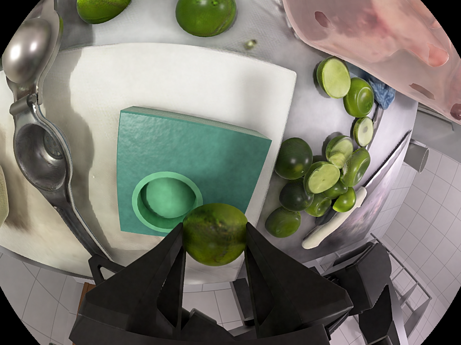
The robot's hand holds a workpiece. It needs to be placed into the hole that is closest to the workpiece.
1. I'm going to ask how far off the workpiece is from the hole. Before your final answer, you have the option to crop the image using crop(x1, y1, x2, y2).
crop(130, 110, 330, 310)
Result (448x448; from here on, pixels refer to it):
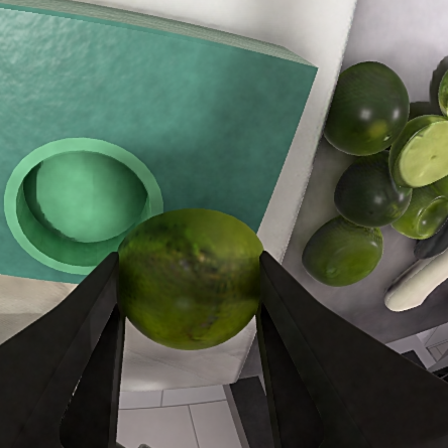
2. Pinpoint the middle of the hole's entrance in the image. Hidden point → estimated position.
(82, 214)
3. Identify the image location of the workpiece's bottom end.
(190, 272)
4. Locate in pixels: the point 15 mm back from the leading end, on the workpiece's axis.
(192, 310)
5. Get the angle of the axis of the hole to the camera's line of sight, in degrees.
37
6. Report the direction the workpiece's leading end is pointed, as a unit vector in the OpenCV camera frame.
[-0.12, -0.40, 0.91]
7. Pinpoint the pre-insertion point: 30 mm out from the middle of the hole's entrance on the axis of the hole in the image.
(78, 280)
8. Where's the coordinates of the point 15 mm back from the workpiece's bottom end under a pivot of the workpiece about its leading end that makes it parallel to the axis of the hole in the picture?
(200, 311)
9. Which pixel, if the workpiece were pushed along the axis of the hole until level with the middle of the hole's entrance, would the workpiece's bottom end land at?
(177, 222)
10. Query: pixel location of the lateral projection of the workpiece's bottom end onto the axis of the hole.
(79, 266)
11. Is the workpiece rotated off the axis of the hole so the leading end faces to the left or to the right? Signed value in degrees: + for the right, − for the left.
8
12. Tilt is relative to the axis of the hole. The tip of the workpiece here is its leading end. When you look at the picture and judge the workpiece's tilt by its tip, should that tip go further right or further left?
The tip should go further left.
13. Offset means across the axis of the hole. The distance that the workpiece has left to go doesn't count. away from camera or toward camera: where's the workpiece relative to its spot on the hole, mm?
away from camera, 5.9 mm
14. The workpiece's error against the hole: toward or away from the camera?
Away
